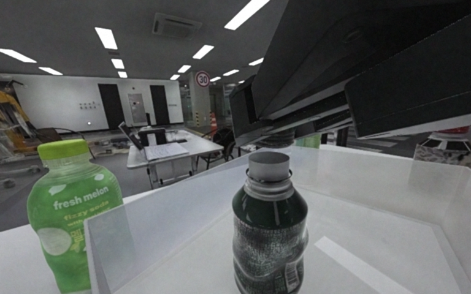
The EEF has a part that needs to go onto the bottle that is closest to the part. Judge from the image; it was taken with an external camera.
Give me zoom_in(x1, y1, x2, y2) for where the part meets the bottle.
zoom_in(220, 110, 320, 210)
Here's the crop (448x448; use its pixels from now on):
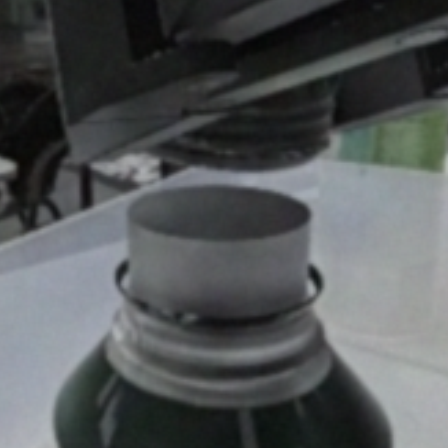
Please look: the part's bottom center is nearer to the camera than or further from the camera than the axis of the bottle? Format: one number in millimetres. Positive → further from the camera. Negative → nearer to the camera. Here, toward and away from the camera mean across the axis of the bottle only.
0.0
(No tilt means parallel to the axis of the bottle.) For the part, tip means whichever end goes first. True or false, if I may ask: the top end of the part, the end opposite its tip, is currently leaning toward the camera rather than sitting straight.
True
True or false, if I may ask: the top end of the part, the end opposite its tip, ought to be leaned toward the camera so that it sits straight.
False
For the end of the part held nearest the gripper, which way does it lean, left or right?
right
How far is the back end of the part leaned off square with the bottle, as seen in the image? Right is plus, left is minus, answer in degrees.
7°
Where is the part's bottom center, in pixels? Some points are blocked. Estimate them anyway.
[216, 139]
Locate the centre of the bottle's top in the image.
[216, 209]
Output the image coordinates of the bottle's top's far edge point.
[216, 184]
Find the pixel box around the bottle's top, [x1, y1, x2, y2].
[127, 184, 311, 241]
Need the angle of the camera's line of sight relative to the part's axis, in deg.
74
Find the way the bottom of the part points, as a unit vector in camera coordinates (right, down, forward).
[-0.05, 0.94, 0.33]
